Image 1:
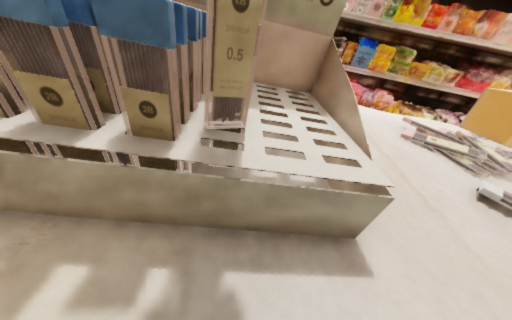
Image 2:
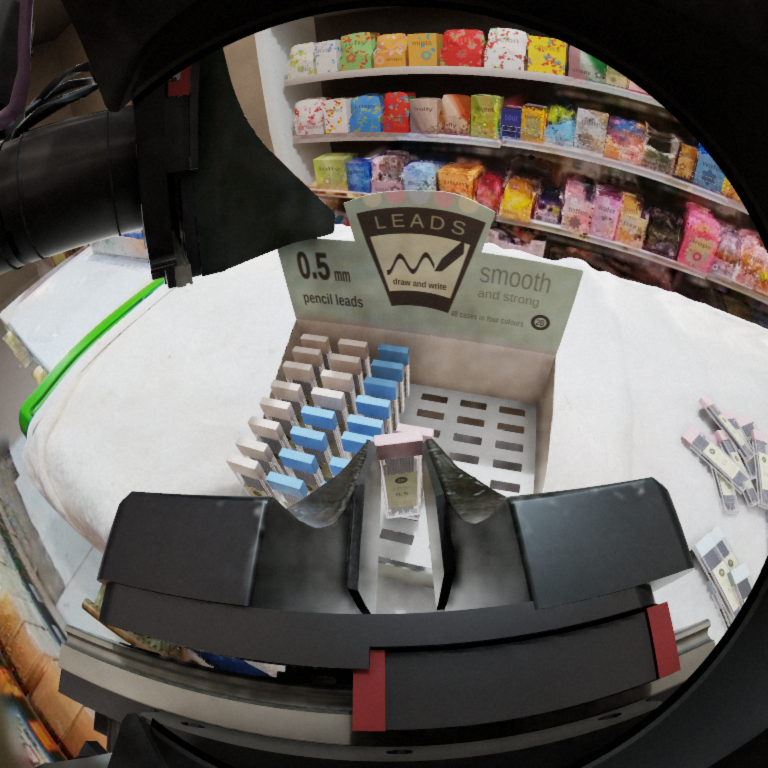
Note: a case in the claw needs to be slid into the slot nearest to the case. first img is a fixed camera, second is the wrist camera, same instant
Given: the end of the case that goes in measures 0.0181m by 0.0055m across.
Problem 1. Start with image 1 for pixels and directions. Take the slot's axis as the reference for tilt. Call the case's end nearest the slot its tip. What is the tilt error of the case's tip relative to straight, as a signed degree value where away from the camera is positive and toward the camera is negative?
+2°
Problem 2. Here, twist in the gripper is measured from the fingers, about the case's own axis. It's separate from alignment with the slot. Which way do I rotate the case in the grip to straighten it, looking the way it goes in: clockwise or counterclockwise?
clockwise
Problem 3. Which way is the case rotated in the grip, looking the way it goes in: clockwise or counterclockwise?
counterclockwise
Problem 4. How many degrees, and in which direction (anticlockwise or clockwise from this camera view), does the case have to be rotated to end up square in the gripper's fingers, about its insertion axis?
5°, clockwise
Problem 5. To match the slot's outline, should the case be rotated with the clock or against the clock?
with
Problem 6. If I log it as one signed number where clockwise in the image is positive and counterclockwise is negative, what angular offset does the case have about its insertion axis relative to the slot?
-21°
